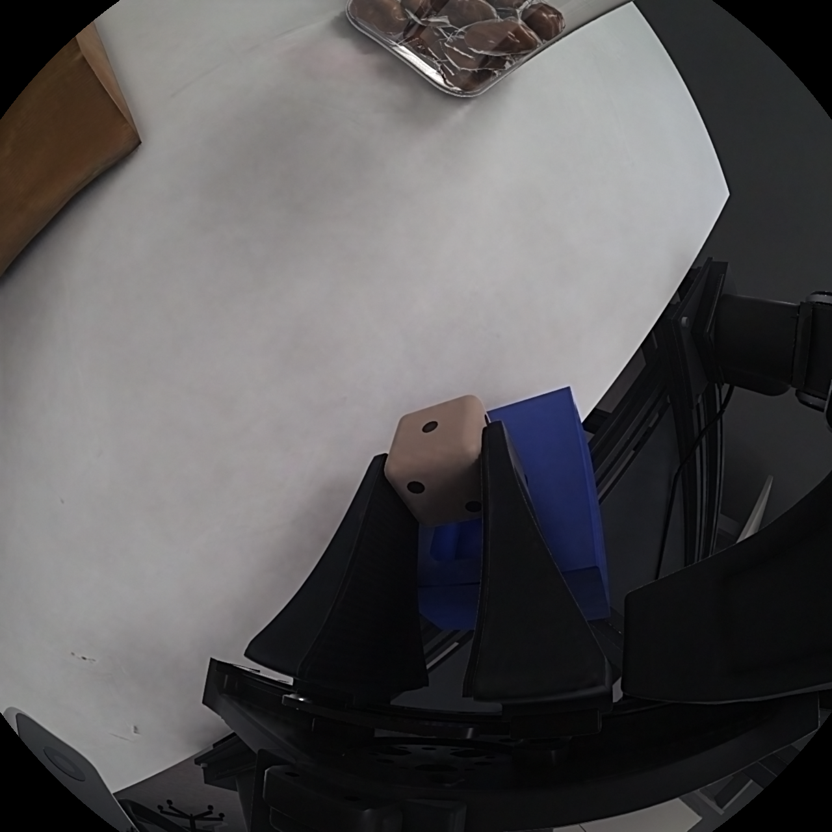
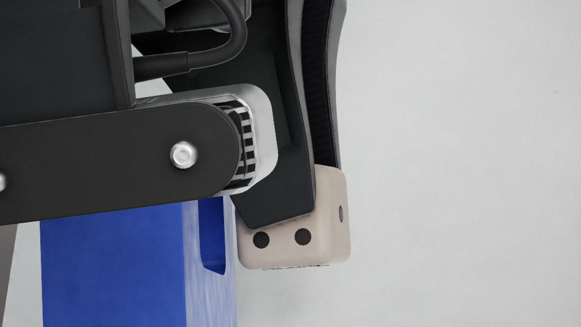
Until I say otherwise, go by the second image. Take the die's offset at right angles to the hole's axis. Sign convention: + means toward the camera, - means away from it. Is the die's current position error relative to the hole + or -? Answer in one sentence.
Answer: The error is -.
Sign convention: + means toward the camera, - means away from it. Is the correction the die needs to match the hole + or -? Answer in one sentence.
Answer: The correction is +.
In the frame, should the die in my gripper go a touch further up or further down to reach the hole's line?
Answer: up
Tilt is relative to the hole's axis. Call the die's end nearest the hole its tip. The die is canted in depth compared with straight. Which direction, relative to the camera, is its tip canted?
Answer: Away from the camera
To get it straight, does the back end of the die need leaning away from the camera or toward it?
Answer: Away from the camera
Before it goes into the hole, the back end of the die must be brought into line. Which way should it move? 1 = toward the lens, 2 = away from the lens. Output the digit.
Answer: 2
